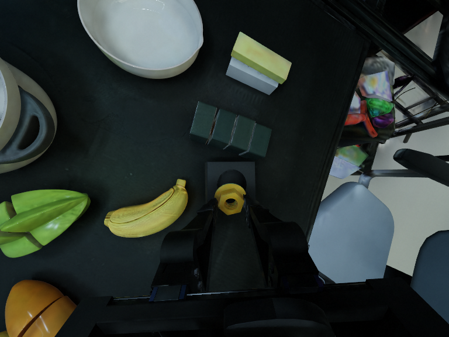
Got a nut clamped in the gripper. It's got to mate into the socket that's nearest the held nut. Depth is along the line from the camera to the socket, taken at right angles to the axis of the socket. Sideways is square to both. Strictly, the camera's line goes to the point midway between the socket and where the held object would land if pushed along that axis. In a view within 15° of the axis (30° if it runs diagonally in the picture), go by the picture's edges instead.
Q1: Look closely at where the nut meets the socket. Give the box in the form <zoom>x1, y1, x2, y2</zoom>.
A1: <zoom>200, 140, 300, 240</zoom>
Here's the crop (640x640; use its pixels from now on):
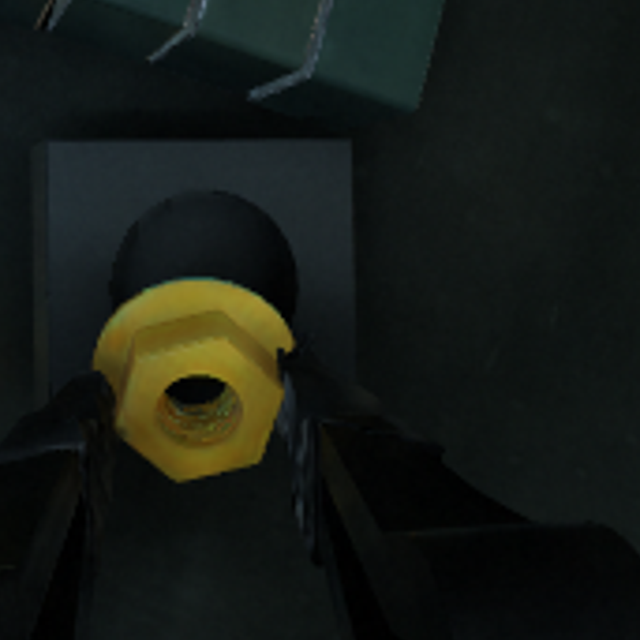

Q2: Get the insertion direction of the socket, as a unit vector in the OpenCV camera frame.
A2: [-0.22, 0.03, 0.97]

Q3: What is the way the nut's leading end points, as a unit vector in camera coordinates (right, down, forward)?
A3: [-0.01, -0.35, 0.94]

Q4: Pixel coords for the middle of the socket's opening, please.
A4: [206, 287]

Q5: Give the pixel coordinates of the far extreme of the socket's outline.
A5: [290, 324]

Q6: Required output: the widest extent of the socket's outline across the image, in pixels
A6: 196 px

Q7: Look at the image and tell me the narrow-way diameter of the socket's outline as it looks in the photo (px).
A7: 186 px

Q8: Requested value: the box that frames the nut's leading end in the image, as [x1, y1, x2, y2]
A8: [92, 277, 297, 455]

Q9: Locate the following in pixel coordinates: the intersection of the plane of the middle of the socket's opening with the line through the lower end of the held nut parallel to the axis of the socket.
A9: [173, 356]

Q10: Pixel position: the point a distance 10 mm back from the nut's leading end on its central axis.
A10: [198, 403]

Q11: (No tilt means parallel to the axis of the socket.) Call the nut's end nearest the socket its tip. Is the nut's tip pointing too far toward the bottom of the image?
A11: No

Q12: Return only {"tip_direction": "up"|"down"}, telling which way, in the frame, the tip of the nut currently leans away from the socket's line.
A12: {"tip_direction": "up"}

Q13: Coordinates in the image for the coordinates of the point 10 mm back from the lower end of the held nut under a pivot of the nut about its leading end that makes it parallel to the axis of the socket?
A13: [211, 380]

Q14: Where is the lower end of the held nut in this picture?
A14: [195, 370]
